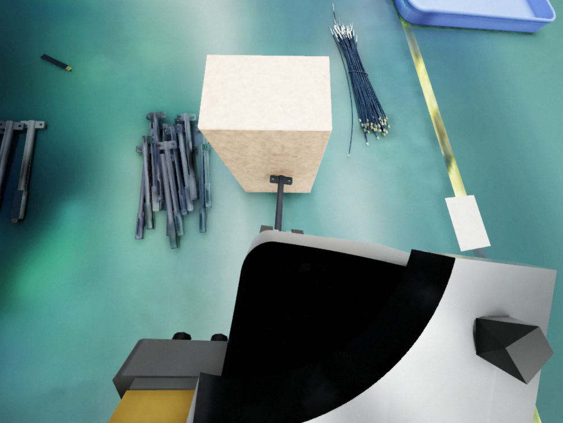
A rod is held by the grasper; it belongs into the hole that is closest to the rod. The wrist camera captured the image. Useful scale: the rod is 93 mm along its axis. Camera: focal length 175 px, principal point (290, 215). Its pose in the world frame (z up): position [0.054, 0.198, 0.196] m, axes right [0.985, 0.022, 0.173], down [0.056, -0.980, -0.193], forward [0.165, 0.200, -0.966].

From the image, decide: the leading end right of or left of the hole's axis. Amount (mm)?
2 mm left
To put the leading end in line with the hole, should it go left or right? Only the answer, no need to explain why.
right
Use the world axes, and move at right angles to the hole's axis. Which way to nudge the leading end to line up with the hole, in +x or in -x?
+x
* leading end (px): (281, 176)
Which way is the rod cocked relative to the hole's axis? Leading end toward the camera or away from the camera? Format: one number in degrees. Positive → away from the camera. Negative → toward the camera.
19
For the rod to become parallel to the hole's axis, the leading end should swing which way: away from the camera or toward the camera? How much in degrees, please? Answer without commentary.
19° toward
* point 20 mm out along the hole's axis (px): (283, 198)
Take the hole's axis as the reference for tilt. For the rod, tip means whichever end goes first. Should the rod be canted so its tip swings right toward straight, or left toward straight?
Left
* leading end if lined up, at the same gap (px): (284, 177)
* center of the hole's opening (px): (284, 174)
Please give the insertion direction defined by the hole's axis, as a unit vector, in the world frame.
[-0.01, 1.00, 0.00]
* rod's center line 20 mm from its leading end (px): (280, 196)
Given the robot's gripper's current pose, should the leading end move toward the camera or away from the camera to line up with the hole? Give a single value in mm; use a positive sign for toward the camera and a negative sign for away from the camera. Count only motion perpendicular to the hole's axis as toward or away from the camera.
-2
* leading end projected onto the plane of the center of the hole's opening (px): (281, 173)
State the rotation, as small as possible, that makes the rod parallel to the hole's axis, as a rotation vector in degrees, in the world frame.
[19, 0, 4]
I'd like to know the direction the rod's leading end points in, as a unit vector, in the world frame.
[0.06, 0.95, -0.32]
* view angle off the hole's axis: 66°
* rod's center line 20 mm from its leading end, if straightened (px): (280, 199)
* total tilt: 19°
